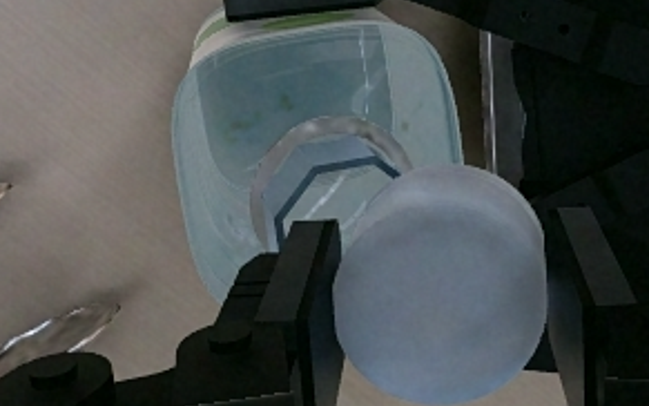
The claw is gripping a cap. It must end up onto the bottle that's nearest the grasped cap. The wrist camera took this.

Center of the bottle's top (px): (354, 234)
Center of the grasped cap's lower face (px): (447, 257)
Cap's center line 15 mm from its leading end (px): (449, 294)
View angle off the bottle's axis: 21.4 degrees
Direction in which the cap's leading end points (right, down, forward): [0.01, -0.21, 0.98]
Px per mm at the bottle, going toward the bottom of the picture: 5.8
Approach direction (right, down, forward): [-0.27, -0.16, 0.95]
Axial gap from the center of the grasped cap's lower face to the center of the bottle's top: 8.6 mm
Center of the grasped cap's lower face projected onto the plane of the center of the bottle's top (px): (432, 241)
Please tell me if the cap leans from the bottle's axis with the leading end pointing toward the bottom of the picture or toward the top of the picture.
Up
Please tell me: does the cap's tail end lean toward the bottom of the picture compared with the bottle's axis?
Yes
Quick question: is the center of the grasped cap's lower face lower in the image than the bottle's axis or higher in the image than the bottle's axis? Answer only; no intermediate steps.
Lower
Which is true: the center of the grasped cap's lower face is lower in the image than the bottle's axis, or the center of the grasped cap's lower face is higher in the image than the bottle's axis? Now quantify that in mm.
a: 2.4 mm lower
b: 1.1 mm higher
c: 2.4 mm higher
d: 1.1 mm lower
a
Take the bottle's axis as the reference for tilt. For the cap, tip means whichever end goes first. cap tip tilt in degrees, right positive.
16.3
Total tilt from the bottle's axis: 16.5 degrees
